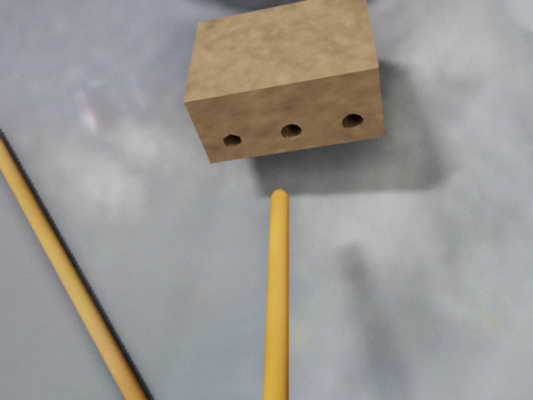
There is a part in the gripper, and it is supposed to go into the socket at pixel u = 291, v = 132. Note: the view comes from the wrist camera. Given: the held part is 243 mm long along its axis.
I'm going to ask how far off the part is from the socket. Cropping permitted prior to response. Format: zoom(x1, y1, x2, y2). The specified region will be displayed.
zoom(180, 90, 360, 270)
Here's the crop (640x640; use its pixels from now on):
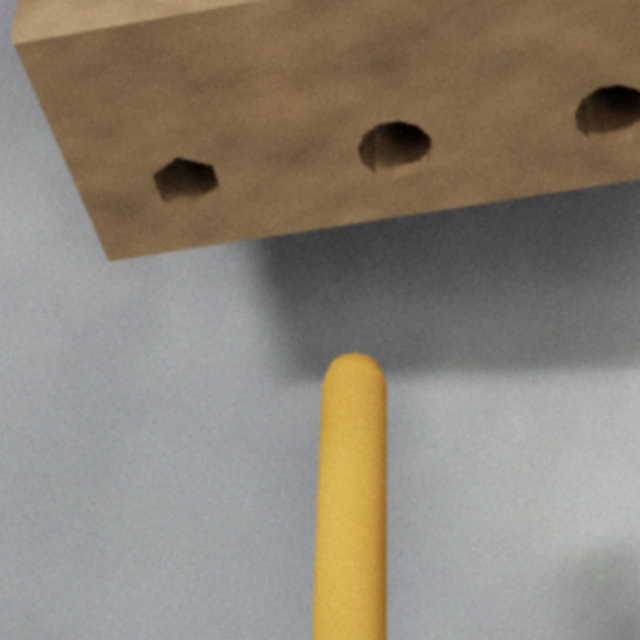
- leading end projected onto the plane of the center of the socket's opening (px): [355, 209]
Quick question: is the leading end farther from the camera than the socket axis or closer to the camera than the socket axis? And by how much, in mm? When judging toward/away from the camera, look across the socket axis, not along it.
farther, 8.6 mm
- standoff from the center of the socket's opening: 23.3 mm
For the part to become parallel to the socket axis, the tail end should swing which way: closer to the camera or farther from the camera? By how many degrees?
closer, 2°
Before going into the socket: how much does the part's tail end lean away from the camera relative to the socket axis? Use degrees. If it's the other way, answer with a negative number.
2
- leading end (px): [354, 369]
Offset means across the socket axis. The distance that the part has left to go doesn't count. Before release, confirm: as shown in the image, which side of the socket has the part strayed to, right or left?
Left
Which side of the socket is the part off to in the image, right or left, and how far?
Left, 4.3 mm
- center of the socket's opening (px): [395, 149]
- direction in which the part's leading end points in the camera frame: [0.03, -0.77, 0.64]
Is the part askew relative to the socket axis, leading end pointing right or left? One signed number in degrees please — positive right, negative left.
1
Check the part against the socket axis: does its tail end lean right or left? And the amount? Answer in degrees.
left, 1°
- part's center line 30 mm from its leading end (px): [349, 621]
